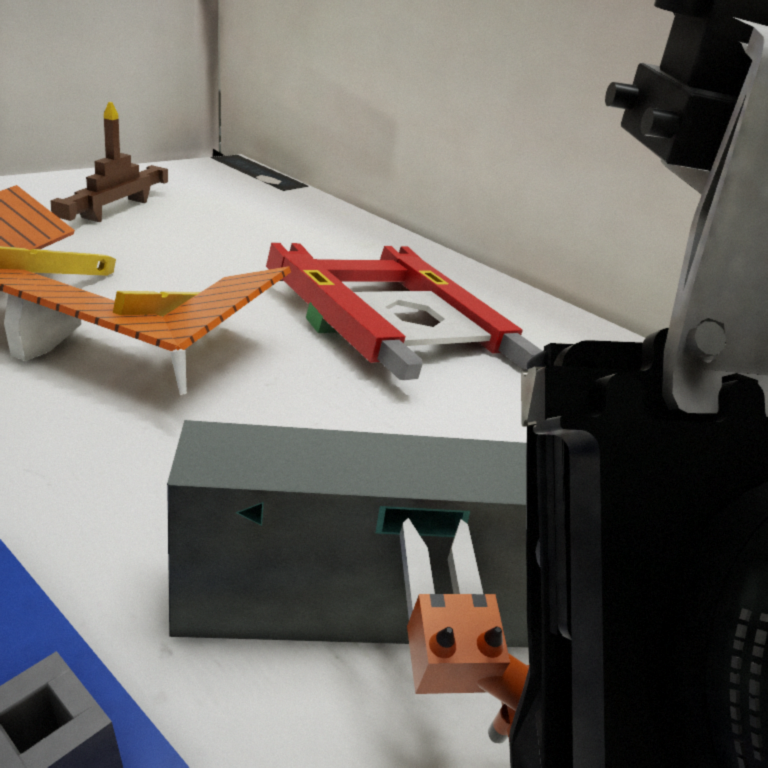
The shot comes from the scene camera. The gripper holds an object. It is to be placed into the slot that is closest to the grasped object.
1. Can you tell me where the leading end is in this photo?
(432, 523)
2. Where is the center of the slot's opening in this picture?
(422, 522)
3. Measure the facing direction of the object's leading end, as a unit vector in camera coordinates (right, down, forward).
[-0.09, -0.70, 0.71]
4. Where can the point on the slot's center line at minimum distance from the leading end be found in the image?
(423, 524)
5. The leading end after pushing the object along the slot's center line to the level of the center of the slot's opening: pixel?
(432, 521)
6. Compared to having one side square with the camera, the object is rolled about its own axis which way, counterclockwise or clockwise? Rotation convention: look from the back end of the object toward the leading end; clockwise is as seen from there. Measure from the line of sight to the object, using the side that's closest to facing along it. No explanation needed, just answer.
clockwise
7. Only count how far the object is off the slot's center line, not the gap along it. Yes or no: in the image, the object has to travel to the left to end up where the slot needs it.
Yes
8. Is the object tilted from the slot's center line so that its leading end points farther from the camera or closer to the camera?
closer
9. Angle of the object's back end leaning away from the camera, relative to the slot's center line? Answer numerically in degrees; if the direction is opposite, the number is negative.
14
